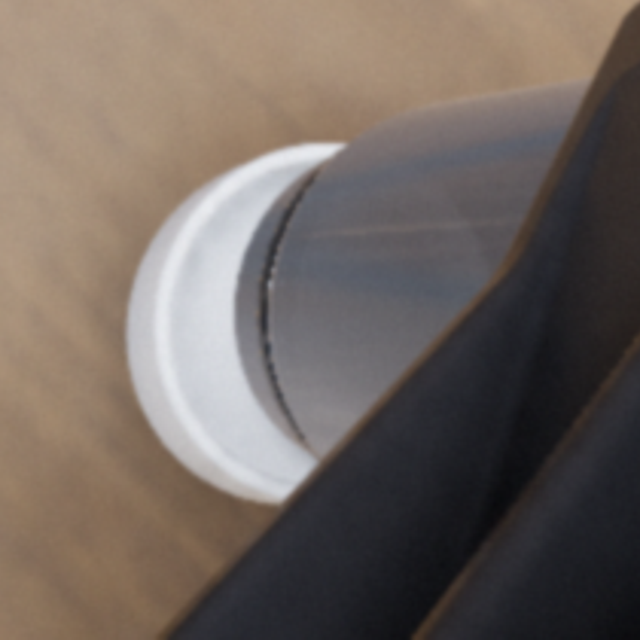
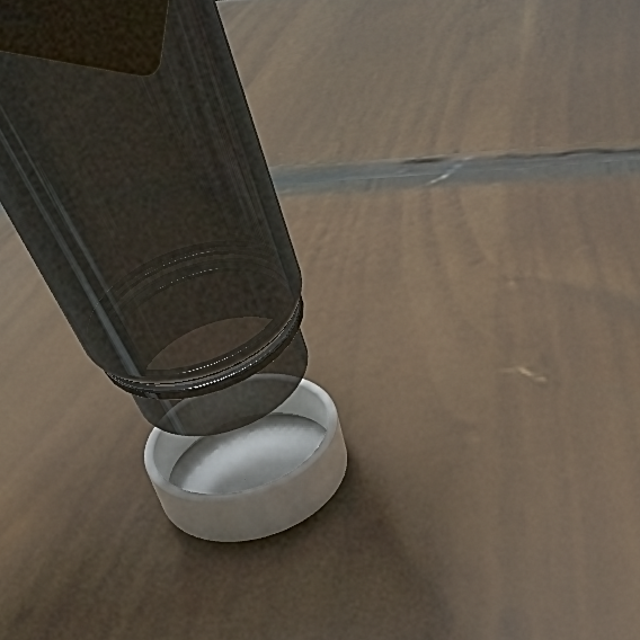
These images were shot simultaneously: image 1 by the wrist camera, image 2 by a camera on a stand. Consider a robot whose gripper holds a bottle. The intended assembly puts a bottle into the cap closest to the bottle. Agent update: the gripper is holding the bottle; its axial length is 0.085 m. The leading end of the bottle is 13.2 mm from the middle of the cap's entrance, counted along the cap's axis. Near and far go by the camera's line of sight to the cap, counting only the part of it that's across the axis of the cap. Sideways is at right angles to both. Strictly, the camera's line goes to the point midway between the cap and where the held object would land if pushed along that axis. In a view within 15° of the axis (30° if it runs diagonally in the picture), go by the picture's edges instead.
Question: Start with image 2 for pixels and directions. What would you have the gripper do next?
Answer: Swing the bottle's rear end 3.7° right and 4.8° farther from the camera, pivoting on its leading end. Then push it straight in.
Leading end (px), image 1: (387, 305)
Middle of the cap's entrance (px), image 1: (334, 318)
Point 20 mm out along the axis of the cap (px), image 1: (412, 301)
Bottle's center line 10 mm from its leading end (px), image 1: (435, 305)
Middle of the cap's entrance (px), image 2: (240, 430)
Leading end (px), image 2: (222, 372)
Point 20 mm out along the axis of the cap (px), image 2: (210, 340)
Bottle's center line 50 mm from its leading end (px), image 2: (104, 100)
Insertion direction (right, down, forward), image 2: [0.11, 0.76, 0.64]
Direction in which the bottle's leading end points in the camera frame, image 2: [0.14, 0.69, 0.71]
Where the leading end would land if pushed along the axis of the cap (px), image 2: (242, 430)
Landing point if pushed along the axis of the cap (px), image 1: (336, 316)

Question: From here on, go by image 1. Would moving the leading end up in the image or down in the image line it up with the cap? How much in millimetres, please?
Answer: Down, 0.1 mm

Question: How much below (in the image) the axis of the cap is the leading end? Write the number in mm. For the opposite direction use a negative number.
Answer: -0.1
